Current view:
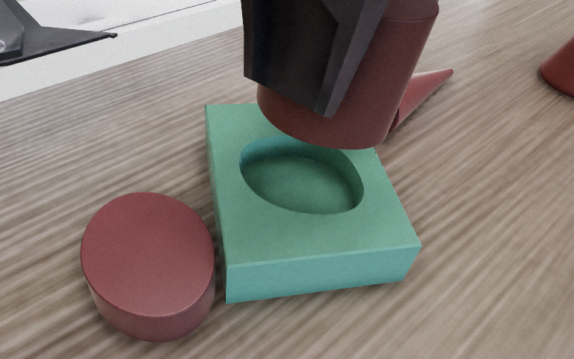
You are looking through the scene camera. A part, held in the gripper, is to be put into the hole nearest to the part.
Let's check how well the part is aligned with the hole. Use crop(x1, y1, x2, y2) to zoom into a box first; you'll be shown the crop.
crop(160, 20, 440, 300)
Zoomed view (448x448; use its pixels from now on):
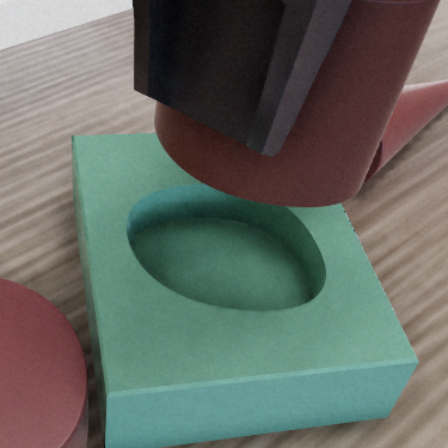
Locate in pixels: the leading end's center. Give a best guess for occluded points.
[255, 146]
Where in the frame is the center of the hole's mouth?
[224, 243]
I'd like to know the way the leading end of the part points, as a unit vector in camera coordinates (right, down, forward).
[-0.17, 0.65, 0.74]
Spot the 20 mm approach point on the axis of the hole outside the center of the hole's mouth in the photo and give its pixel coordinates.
[239, 166]
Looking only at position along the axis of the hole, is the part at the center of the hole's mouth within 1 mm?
No
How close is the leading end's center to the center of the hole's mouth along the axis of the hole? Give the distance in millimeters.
20.6 mm
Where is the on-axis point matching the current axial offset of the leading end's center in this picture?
[240, 164]
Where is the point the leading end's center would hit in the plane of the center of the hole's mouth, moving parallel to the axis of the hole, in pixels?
[239, 225]
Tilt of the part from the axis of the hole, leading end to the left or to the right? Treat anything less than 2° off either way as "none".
Left
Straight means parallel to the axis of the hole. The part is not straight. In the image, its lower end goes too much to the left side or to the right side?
left
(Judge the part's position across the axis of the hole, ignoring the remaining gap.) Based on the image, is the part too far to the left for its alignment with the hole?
No
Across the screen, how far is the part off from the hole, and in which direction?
2.2 mm to the right
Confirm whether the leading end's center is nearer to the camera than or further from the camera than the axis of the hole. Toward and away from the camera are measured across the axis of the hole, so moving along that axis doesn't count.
Further
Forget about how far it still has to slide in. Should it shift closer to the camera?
Yes
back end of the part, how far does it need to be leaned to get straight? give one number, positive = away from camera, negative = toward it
+1.7°
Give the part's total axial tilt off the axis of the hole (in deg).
3.6°
